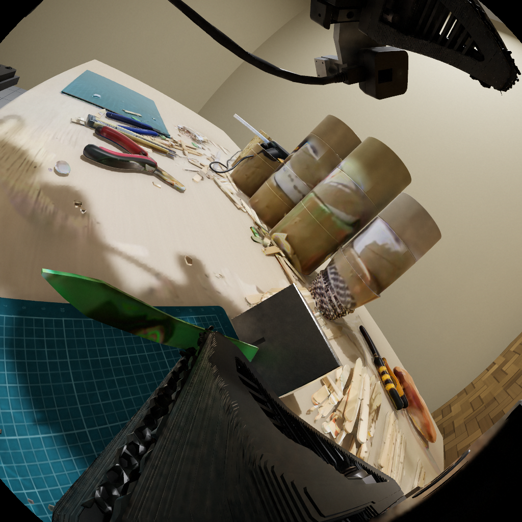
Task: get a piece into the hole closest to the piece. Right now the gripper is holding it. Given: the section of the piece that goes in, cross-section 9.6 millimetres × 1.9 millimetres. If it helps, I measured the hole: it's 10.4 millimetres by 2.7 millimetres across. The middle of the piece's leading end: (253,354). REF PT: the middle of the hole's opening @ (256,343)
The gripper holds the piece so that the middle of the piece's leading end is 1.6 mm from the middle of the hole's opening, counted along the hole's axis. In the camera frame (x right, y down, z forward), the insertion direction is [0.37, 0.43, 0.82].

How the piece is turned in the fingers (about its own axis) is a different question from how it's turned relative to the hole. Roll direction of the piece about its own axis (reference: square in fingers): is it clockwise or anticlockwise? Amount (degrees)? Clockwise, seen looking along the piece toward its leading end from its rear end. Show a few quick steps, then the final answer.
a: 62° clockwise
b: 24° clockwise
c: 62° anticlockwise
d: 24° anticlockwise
Across its leading end, its midline runs from (249,361) to (258,347)
Square in the fingers, that would run from (247,359) to (260,349)
So it's rolled about 24° anticlockwise
So: d
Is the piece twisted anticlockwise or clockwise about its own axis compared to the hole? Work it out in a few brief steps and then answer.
Across its leading end, its midline runs from (249,361) to (258,347)
Matched to the hole, that would run from (246,357) to (260,350)
So it's rolled about 33° anticlockwise
So: Anticlockwise
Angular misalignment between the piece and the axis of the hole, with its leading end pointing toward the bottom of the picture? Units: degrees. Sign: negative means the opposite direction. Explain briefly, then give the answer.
Leading end at (253,354)
50 mm back along its center line: (203,340)
If it were straight, that would be at (202,342)
The difference has a component of 2.5 px toward the top of the picture
At about 2.56 px/mm, that's 2.5 / 2.56 = 1.0 mm
Its rear end leans asin(1.0 / 50) = 1° that way, so its leading end points toward the bottom of the picture
So: 1
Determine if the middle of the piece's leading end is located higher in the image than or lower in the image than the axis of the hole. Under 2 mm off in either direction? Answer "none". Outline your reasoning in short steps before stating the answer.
Leading end at (253,354), hole at (256,343)
Gap along the axis ≈ 1.6 mm
Pushed straight in, it lands at (254,354)
Its miss has a component of 11.9 px toward the bottom of the picture
Scale that way ≈ 1.71 px/mm
Offset = 11.9 / 1.71 = 7.0 mm
So: Lower
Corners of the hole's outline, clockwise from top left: (248,344), (263,336), (265,341), (250,349)
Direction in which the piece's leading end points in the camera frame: [0.35, 0.45, 0.82]
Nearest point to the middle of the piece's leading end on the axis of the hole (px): (255,342)
